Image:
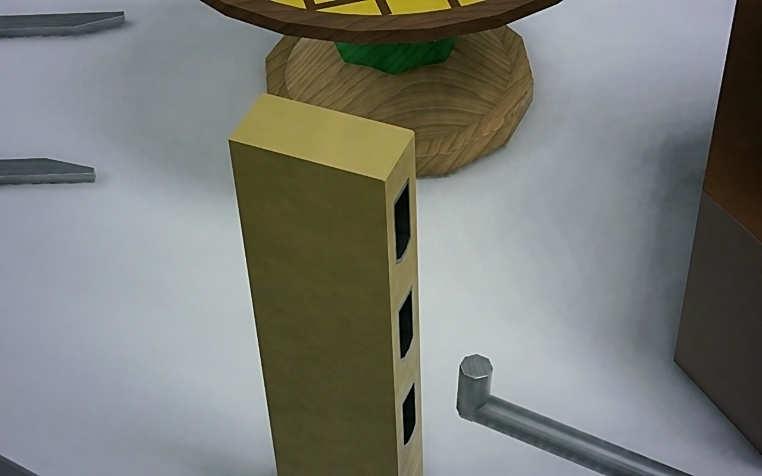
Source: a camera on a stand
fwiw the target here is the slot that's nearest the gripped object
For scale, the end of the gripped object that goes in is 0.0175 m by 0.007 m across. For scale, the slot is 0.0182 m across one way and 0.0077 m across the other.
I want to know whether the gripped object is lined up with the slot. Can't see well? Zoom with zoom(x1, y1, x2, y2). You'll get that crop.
zoom(280, 56, 700, 476)
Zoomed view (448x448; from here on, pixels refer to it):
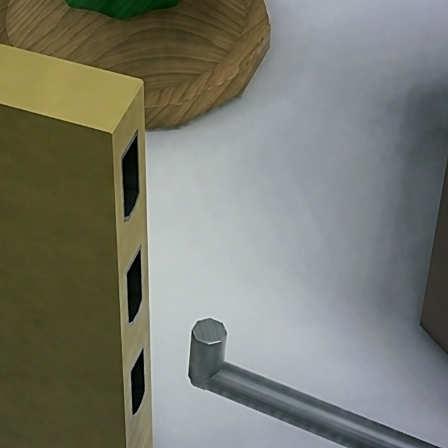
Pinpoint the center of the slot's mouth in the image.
(134, 289)
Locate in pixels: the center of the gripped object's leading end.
(192, 350)
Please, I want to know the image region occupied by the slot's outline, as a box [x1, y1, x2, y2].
[127, 251, 141, 322]
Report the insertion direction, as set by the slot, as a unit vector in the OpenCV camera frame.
[-0.92, -0.25, 0.30]
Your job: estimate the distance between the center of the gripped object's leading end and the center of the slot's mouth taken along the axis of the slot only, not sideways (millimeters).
15.7
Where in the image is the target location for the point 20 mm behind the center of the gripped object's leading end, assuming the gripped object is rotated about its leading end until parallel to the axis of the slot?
(280, 376)
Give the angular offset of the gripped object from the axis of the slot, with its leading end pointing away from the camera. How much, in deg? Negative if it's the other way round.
1
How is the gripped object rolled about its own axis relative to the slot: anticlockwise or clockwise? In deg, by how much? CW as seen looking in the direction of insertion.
1° clockwise
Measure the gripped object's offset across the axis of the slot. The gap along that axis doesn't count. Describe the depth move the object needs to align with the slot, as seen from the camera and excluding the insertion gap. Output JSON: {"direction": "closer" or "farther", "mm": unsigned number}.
{"direction": "closer", "mm": 2.4}
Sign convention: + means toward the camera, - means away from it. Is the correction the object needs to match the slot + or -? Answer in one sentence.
The correction is +.
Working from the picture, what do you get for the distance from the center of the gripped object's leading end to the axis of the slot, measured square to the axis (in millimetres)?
9.4
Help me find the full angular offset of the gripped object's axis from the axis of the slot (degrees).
5
